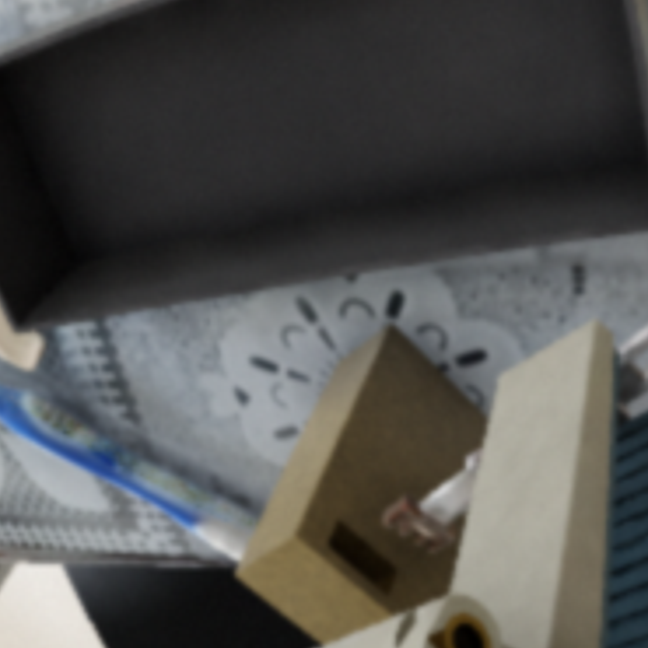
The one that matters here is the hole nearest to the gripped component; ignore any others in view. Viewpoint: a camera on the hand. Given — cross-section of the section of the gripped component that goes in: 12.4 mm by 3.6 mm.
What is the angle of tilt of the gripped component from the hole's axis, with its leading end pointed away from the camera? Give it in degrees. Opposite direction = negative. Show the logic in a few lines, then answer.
Leading end at [408, 533]
50 mm back along its center line: [621, 379]
If it were straight, that would be at [631, 406]
The difference has a component of 6.4 px farther from the camera
At about 2.42 px/mm, that's 6.4 / 2.42 = 2.6 mm
Its rear end leans asin(2.6 / 50) = 3° that way, so its leading end points closer to the camera
Final answer: -3
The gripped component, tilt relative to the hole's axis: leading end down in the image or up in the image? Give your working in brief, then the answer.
Leading end at [408, 533]
50 mm back along its center line: [621, 379]
If it were straight, that would be at [631, 406]
The difference has a component of 28.9 px up in the image
At about 6.38 px/mm, that's 28.9 / 6.38 = 4.5 mm
Its rear end leans asin(4.5 / 50) = 5° that way, so its leading end points down in the image
Final answer: Down
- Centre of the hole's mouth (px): [363, 557]
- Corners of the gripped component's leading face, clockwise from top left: [382, 511], [433, 540], [433, 554], [382, 525]
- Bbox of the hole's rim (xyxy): [327, 518, 397, 597]
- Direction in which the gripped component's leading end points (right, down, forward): [-0.73, 0.51, 0.46]
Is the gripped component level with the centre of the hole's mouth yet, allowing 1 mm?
No
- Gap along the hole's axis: 11.5 mm
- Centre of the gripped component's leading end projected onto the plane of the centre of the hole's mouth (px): [366, 557]
